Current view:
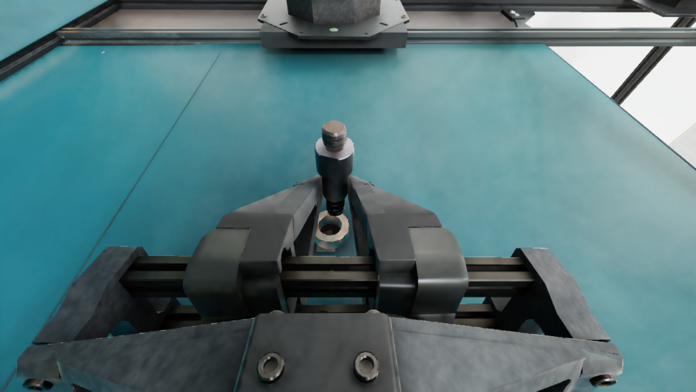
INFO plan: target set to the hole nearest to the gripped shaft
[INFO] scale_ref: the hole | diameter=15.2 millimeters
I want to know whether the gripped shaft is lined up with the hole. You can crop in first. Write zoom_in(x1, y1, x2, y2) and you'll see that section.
zoom_in(280, 170, 380, 270)
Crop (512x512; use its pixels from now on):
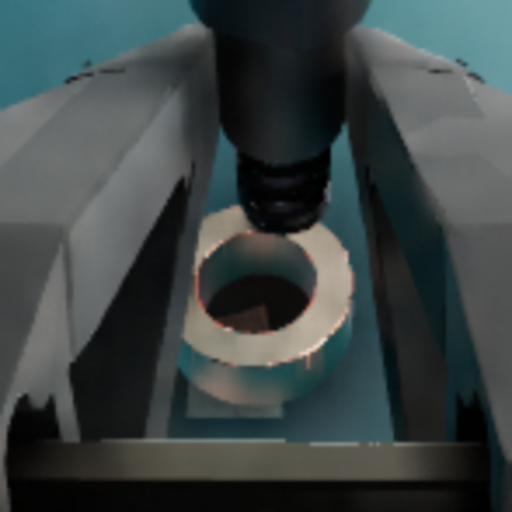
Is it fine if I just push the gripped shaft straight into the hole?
No. Shift the gripped shaft 4.3 mm left and 7.9 mm to the near side. Then push it straight in.
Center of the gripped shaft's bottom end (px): (284, 205)
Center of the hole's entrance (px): (256, 281)
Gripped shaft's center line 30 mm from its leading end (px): (282, 50)
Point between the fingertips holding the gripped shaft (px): (283, 58)
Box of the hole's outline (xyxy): [196, 232, 315, 333]
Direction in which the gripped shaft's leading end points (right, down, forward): [-0.03, 0.62, 0.78]
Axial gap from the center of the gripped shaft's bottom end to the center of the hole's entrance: 5.5 mm
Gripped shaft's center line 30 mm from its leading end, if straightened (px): (277, 47)
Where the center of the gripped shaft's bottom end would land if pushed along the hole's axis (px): (285, 229)
